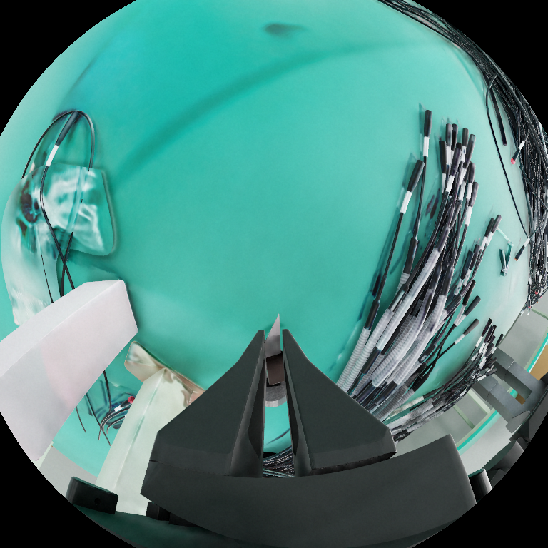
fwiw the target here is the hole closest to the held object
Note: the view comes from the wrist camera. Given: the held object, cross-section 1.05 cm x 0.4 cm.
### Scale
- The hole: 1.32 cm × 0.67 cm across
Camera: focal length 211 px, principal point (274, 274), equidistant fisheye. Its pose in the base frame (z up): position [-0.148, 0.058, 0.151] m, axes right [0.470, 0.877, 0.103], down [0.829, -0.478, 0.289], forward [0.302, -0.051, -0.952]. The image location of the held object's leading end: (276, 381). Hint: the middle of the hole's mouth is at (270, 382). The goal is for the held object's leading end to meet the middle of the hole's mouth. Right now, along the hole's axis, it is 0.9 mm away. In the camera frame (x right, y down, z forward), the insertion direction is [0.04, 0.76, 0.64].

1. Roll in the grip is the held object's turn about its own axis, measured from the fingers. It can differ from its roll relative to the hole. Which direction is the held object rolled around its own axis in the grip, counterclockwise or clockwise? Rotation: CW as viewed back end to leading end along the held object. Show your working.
Across its leading end, its midline runs from (268, 383) to (284, 379)
Square in the fingers, that would run from (268, 381) to (284, 381)
So it's rolled about 17° counterclockwise
Final answer: Counterclockwise

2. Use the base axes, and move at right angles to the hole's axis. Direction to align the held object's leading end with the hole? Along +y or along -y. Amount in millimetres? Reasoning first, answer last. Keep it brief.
Move right ≈ -3.7 mm, along [0.39, 0.92, 0.01]
Move farther from the camera ≈ 0.4 mm, along [-0.35, 0.16, -0.92]
y: -3.7 × 0.92 + 0.4 × 0.16 = -3.3 mm
Final answer: -y, 3.3 mm

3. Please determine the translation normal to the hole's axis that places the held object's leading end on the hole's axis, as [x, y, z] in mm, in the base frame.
[-1.6, -3.3, -0.4]

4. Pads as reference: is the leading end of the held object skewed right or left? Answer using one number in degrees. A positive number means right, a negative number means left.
0

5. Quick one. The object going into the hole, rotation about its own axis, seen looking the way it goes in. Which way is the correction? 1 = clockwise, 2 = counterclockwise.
1

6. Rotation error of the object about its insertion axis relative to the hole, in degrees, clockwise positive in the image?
-11

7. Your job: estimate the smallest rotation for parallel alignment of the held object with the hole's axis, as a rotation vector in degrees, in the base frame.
[2, 4, 0]

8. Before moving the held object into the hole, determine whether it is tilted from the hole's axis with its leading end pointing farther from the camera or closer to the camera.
Closer

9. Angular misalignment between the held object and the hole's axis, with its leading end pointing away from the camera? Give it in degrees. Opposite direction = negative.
-5

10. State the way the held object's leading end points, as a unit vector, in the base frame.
[0.87, -0.38, -0.31]
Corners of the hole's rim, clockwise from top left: (260, 378), (280, 376), (281, 385), (261, 387)
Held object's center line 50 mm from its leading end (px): (272, 335)
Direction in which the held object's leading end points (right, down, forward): [0.05, 0.81, 0.58]
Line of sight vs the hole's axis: 21°
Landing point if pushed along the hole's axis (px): (276, 381)
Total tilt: 5°
